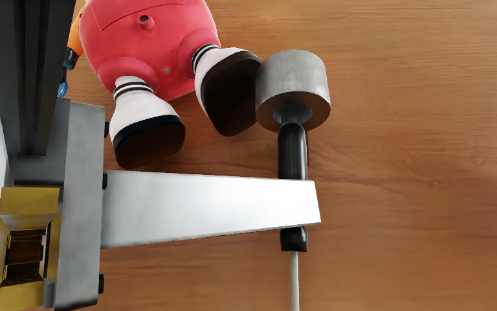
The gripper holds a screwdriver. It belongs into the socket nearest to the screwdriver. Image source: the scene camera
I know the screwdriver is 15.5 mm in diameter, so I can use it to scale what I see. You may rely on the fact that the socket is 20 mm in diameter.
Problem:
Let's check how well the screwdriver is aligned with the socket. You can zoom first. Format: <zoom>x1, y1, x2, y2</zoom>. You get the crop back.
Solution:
<zoom>210, 70, 330, 190</zoom>
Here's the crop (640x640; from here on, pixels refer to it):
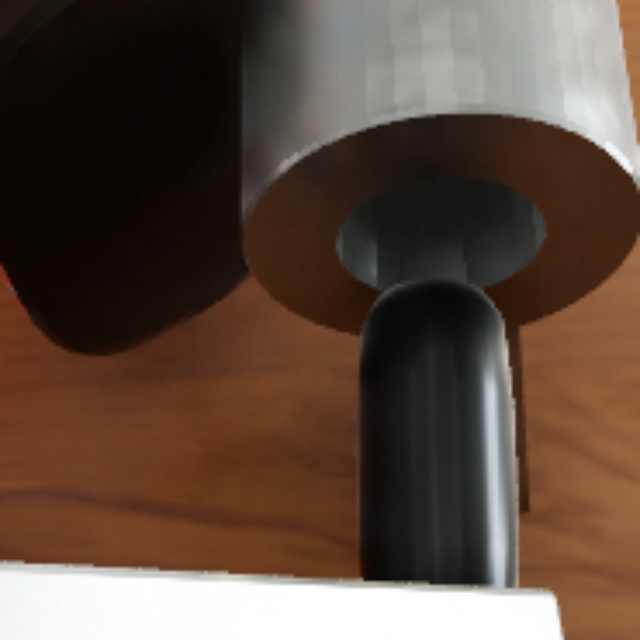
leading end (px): (431, 297)
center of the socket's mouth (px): (440, 241)
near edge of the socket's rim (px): (436, 177)
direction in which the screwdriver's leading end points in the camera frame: [0.04, -0.91, 0.40]
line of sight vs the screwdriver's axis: 60°
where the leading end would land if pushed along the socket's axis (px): (431, 295)
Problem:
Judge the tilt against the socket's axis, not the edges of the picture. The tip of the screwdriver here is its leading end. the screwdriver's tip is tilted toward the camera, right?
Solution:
yes
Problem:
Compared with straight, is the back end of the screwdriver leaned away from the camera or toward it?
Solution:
Away from the camera
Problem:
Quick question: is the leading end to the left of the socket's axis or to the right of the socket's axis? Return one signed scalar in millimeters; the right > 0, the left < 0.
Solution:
-1
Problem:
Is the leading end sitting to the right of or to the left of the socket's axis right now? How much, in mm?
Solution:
left, 1 mm
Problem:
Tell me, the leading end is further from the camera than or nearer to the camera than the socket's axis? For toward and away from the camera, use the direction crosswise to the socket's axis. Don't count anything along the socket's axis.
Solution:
further
